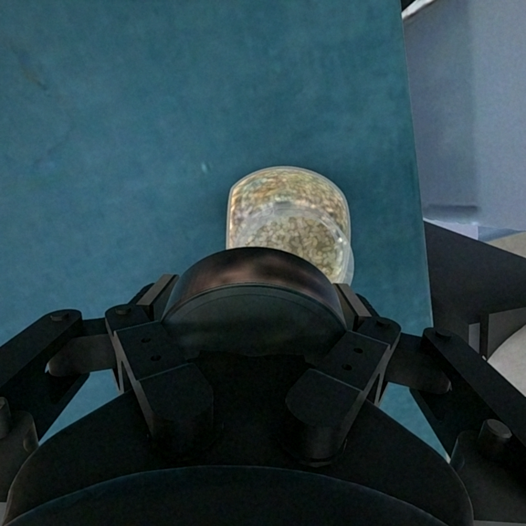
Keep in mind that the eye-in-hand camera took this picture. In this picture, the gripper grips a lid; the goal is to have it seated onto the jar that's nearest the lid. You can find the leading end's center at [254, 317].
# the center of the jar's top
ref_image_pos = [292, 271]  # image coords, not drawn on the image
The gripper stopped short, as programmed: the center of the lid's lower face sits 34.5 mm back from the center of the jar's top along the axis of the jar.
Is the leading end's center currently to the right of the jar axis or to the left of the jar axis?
left

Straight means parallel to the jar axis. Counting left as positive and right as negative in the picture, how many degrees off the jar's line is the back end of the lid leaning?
4°

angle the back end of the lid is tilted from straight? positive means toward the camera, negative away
-14°

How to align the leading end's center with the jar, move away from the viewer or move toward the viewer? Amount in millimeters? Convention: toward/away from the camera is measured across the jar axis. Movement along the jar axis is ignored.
3 mm toward

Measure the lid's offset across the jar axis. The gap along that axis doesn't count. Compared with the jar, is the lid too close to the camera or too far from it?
Too far

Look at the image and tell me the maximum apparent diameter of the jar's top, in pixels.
124

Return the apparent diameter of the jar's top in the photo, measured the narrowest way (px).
114

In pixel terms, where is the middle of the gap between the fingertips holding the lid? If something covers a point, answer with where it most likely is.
[255, 294]

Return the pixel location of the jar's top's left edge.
[231, 281]

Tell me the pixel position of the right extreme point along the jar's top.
[354, 262]

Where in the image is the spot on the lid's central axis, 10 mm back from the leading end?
[253, 337]

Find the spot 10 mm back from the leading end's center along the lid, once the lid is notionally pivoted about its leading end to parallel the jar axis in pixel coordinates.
[254, 331]

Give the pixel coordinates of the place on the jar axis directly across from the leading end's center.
[303, 303]

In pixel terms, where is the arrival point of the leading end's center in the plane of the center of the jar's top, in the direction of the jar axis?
[254, 283]

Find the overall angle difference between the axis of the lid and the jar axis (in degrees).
15
